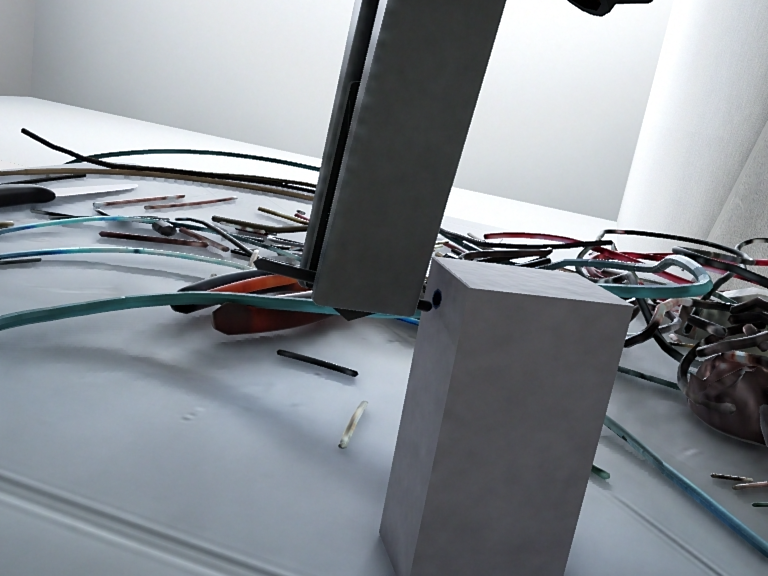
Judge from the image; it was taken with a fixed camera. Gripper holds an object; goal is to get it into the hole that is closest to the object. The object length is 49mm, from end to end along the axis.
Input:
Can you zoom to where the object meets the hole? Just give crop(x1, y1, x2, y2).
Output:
crop(370, 250, 470, 350)
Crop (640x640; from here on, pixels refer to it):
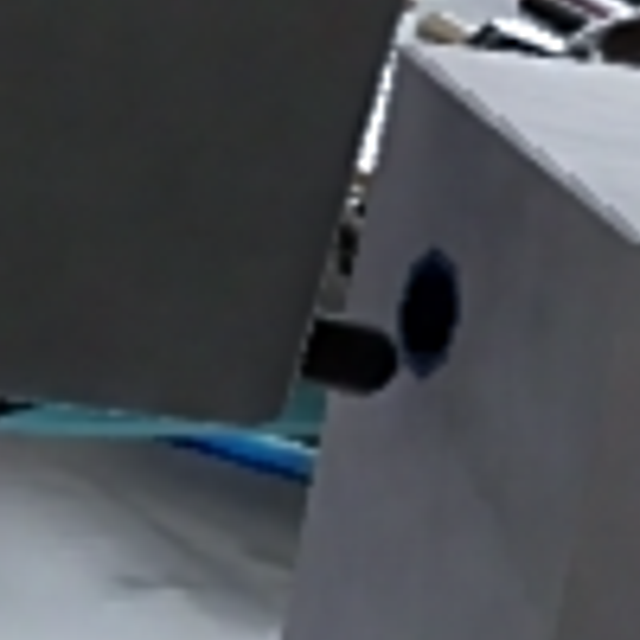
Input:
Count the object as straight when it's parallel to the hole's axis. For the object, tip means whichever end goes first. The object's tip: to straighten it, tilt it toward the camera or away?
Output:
Toward, by 9.7°.
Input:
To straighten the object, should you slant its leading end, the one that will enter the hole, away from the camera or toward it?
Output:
toward
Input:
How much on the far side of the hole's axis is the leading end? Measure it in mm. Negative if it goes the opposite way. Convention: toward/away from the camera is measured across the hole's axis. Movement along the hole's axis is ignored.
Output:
-1.0
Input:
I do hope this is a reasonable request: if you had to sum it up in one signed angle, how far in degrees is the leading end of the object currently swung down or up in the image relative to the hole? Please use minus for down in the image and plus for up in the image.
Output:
-7.6°
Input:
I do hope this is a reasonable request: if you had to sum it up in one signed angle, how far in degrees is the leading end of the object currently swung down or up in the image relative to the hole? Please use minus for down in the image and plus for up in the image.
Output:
-7.6°
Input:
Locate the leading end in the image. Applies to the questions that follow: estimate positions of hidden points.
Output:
(400, 370)
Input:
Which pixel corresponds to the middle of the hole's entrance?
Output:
(428, 313)
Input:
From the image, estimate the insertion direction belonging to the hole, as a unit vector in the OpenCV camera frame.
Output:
[0.96, 0.10, 0.27]
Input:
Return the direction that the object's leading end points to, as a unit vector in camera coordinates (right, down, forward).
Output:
[0.88, 0.23, 0.42]
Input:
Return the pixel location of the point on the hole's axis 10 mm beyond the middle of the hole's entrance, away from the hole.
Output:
(191, 288)
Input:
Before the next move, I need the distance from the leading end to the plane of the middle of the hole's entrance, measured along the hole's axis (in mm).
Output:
1.3
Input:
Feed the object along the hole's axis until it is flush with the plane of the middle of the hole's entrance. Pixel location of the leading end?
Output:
(430, 373)
